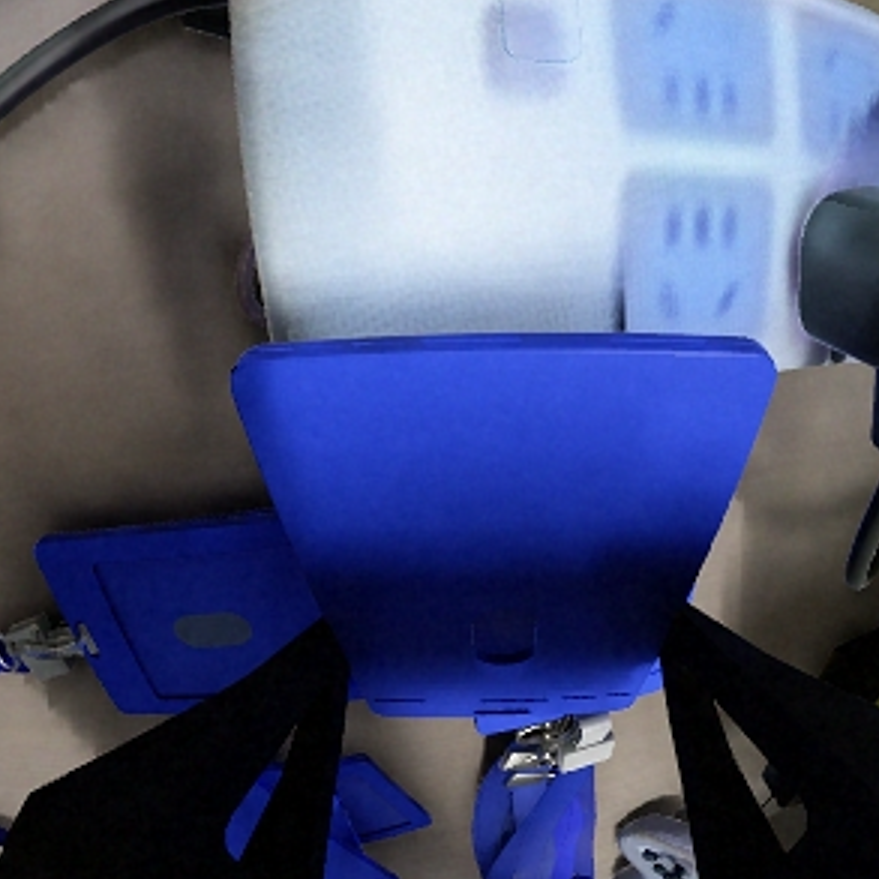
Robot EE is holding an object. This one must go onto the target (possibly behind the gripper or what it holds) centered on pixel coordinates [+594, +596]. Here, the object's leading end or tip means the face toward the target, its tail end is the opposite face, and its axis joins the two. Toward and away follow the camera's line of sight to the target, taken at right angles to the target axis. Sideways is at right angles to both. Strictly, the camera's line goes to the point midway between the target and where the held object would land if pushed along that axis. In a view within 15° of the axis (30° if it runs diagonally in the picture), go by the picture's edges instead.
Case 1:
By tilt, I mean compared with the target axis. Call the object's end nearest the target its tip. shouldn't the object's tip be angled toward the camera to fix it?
no

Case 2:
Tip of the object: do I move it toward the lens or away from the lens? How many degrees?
Away from the lens, 9°

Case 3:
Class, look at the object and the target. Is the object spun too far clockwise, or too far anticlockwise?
anticlockwise

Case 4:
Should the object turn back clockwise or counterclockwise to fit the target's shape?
clockwise

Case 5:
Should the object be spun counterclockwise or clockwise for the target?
Clockwise

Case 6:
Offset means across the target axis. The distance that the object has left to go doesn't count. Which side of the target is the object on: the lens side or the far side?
the lens side

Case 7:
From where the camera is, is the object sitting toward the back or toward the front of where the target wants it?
front

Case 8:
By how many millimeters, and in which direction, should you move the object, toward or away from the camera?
43.1 mm away from the camera

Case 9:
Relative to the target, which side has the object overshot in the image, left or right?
Left

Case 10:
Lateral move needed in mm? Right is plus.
17.4 mm

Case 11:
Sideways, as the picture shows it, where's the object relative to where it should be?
Too far left

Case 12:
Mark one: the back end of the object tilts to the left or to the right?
left
